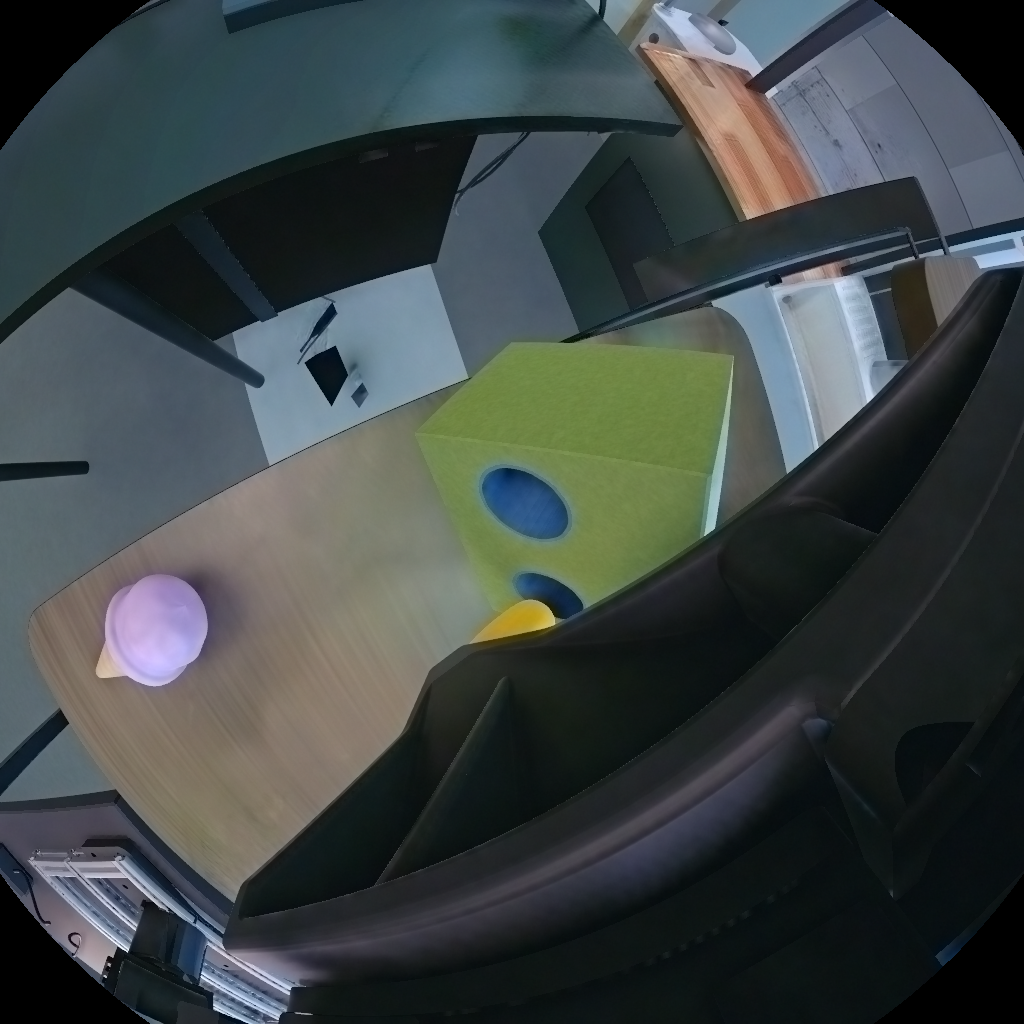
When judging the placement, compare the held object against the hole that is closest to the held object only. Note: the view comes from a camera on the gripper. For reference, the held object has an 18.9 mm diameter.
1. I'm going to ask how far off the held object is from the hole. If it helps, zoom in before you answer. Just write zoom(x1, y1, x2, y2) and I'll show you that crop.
zoom(490, 550, 610, 670)
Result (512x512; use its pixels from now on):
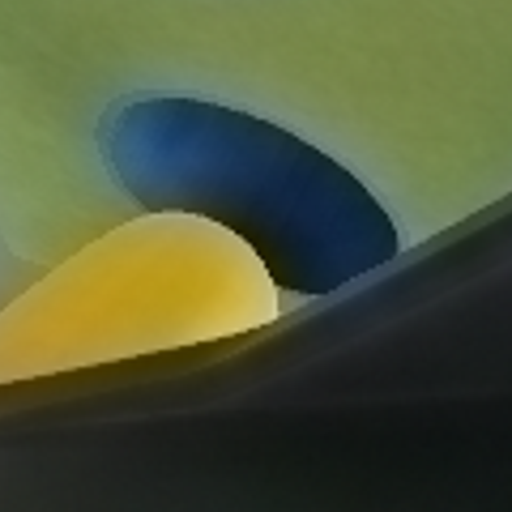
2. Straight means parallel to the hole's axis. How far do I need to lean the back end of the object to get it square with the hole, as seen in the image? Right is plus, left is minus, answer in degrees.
7.0°
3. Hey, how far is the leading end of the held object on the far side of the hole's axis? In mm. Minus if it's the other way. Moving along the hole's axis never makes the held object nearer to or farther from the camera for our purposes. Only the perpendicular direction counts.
3.5
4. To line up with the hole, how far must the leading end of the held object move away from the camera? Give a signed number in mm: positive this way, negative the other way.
-3.5
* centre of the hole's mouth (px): x=251, y=202
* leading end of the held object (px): x=226, y=242
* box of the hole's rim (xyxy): [109, 98, 400, 296]
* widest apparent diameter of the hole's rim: 319 px
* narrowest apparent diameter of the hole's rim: 147 px
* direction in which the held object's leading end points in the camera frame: [0.56, -0.63, 0.54]
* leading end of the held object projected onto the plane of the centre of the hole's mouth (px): x=237, y=223
